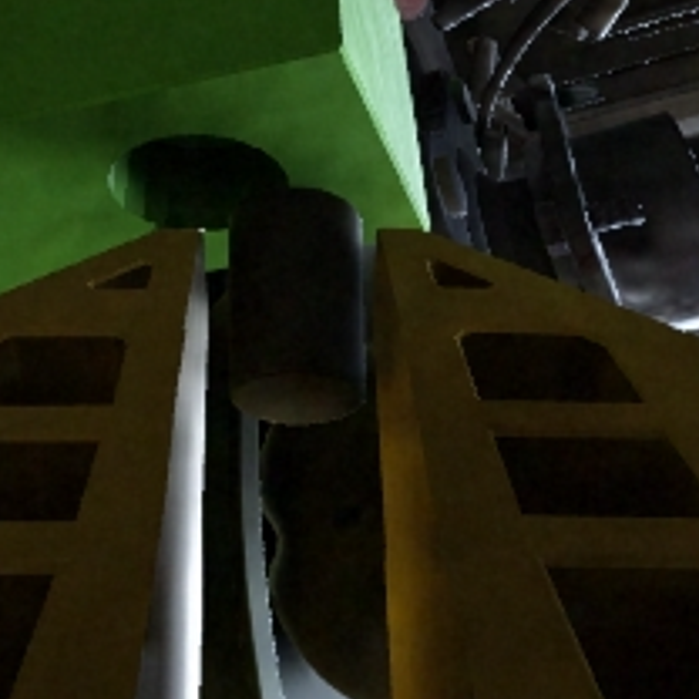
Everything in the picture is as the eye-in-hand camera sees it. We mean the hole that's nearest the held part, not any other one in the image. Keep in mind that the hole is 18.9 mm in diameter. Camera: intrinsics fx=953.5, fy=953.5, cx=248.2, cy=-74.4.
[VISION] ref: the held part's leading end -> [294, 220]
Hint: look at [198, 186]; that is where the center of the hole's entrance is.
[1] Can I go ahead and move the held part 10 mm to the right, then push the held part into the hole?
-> No. That move goes the wrong way. Move the held part 10 mm to the left. Then slide it straight in.
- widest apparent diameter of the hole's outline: 179 px
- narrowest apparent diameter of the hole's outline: 96 px
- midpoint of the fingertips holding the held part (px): [289, 258]
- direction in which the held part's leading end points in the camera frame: [0.02, -0.68, 0.74]
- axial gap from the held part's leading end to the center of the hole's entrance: 3 mm
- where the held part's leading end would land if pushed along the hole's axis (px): [293, 194]
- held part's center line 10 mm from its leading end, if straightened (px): [297, 314]
